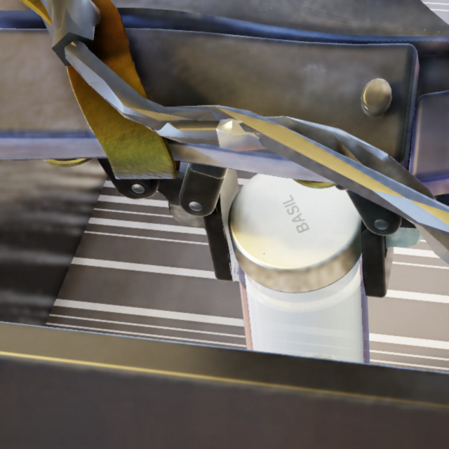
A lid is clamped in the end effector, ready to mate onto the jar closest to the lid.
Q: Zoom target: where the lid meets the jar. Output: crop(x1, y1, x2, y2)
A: crop(210, 130, 420, 340)
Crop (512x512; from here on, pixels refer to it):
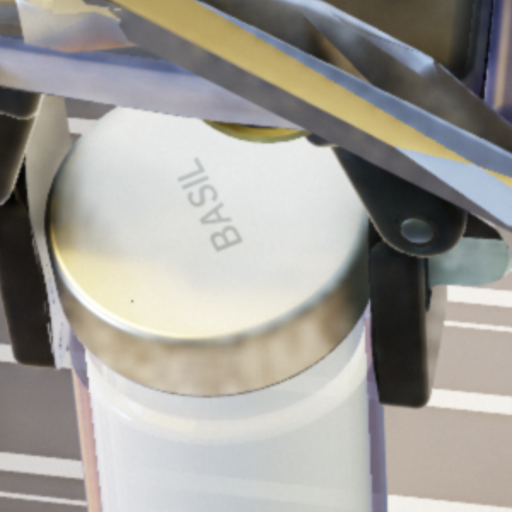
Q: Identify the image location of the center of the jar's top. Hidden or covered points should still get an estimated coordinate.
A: (223, 319)
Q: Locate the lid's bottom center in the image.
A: (217, 263)
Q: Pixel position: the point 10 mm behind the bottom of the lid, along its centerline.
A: (209, 221)
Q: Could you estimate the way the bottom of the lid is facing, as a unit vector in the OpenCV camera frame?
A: [0.14, 0.58, 0.80]
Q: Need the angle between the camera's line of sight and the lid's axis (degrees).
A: 36 deg
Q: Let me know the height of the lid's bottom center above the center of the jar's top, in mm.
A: 12.7 mm
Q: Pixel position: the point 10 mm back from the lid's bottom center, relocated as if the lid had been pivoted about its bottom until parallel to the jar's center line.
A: (213, 210)
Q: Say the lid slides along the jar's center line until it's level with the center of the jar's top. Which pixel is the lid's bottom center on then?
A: (222, 329)
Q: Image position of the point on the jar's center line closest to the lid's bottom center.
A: (218, 254)
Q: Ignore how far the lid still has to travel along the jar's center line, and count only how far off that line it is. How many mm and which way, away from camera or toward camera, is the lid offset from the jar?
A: 1.8 mm toward the camera.
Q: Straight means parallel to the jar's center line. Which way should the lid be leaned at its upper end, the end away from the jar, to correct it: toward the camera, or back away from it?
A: Back away from it
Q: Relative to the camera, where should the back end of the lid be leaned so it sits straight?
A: Away from the camera
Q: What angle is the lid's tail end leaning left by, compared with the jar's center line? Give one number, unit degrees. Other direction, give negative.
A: 3
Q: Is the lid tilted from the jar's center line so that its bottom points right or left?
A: Right
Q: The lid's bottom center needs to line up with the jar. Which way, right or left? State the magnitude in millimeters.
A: Right, 0.2 mm
